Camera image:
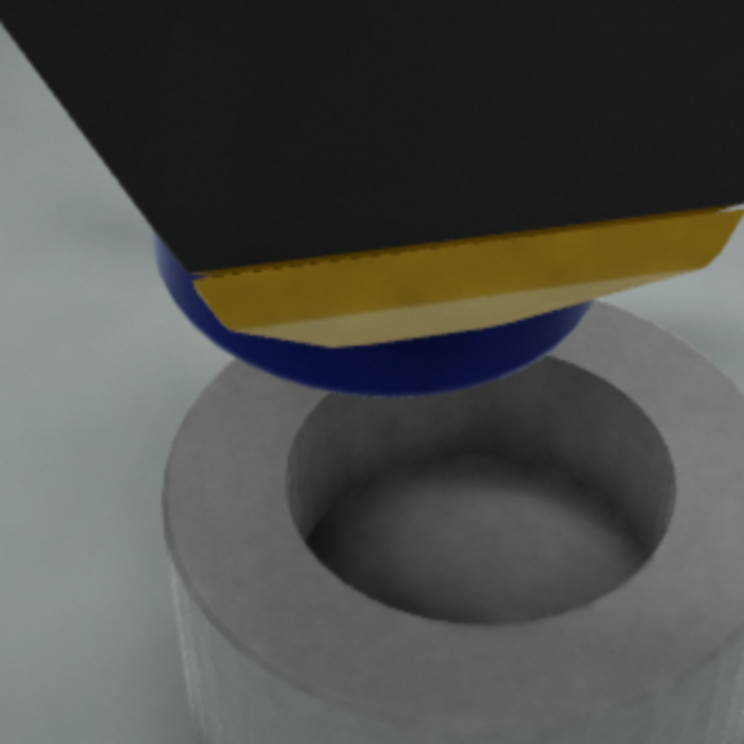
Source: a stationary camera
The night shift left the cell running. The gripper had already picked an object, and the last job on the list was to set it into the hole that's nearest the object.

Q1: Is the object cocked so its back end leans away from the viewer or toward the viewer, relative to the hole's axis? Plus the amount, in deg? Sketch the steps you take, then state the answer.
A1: Leading end at (382, 256)
10 mm back along its center line: (386, 174)
If it were straight, that would be at (381, 173)
The difference has a component of 1.1 px toward the viewer
At about 6.15 px/mm, that's 1.1 / 6.15 = 0.2 mm
Its back end leans asin(0.2 / 10) = 1° that way, so its leading end points away from the viewer
=> toward, 1°

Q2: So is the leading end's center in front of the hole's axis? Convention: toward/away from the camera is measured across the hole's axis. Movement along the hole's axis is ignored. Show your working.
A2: Leading end at (382, 256), hole at (482, 473)
Gap along the axis ≈ 33.0 mm
Pushed straight in, it lands at (385, 487)
Its miss has a component of 15.2 px toward the viewer
Scale that way ≈ 6.3 px/mm
Offset = 15.2 / 6.3 = 2.4 mm
=> yes

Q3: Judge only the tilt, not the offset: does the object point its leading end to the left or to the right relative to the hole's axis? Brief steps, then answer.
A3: Leading end at (382, 256)
10 mm back along its center line: (386, 174)
If it were straight, that would be at (381, 173)
The difference has a component of 4.7 px to the right
At about 10.58 px/mm, that's 4.7 / 10.58 = 0.4 mm
Its back end leans asin(0.4 / 10) = 2° that way, so its leading end points to the left
=> left

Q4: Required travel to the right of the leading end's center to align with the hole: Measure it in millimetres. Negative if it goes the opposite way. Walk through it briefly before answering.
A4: Leading end at (382, 256), hole at (482, 473)
Gap along the axis ≈ 33.0 mm
Pushed straight in, it lands at (385, 487)
Its miss has a component of 97.4 px to the left
Scale that way ≈ 8.84 px/mm
Offset = 97.4 / 8.84 = 11.0 mm
=> 11.0

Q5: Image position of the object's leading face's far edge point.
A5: (389, 129)

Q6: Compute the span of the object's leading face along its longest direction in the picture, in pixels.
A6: 439 px

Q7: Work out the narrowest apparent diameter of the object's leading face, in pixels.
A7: 277 px

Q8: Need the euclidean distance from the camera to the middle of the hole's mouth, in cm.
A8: 19.4 cm

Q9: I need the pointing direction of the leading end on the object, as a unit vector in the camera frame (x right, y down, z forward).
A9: [-0.13, 0.71, 0.69]

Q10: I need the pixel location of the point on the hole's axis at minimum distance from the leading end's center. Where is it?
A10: (493, 244)
